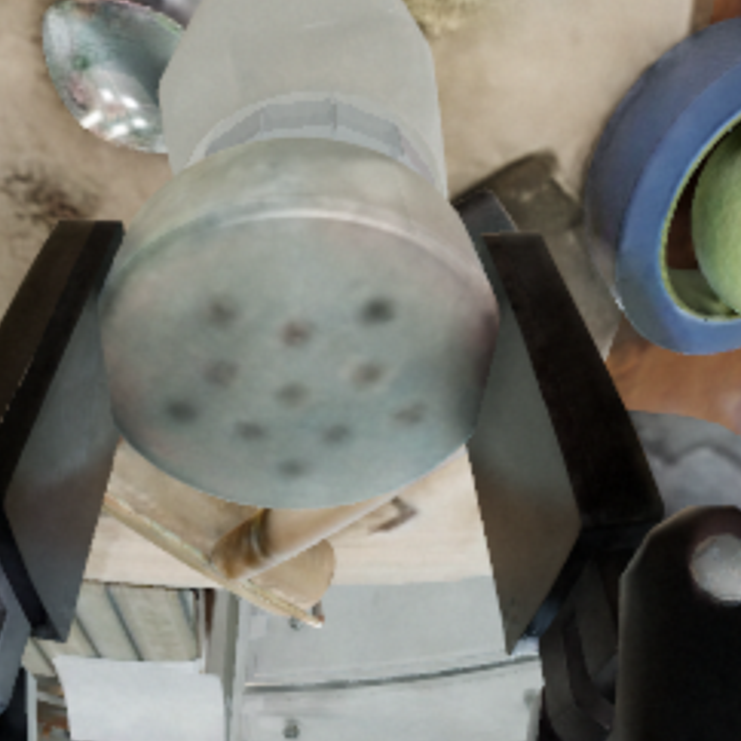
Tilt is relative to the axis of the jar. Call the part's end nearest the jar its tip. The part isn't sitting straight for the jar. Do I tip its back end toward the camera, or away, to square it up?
Away
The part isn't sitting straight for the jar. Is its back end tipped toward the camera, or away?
Toward
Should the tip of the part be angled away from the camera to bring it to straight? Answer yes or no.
no
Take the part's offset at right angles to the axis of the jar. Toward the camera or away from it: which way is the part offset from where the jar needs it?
Toward
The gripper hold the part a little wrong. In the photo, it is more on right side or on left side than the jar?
Left side
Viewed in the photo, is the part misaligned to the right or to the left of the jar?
Left
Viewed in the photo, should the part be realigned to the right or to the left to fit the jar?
Right
